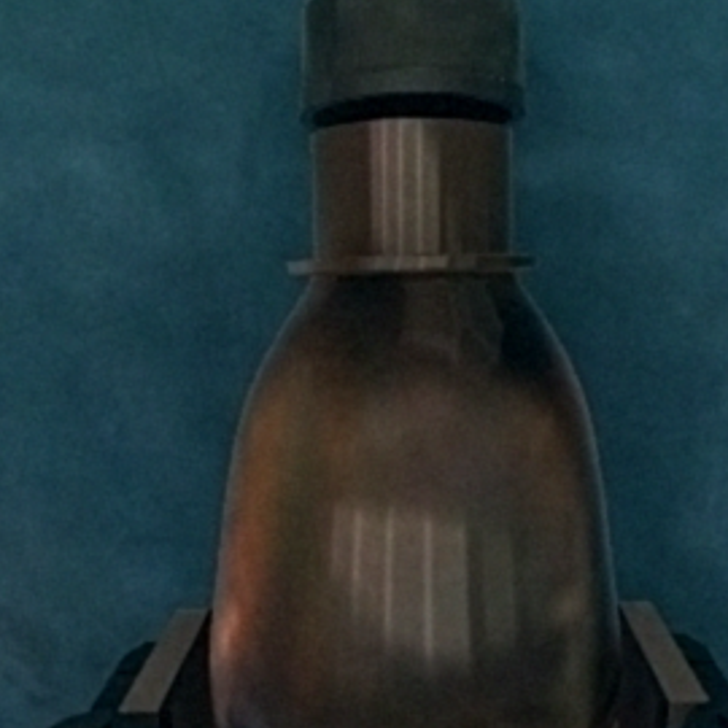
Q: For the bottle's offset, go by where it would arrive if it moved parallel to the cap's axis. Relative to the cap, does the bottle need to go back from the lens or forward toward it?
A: Back from the lens, 13 mm.

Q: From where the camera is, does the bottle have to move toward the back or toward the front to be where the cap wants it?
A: back

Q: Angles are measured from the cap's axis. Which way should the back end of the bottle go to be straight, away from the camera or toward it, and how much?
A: Toward the camera, 3.5 degrees.

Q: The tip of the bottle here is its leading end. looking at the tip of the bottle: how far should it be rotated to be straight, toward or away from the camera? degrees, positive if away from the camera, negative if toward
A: +3.5°
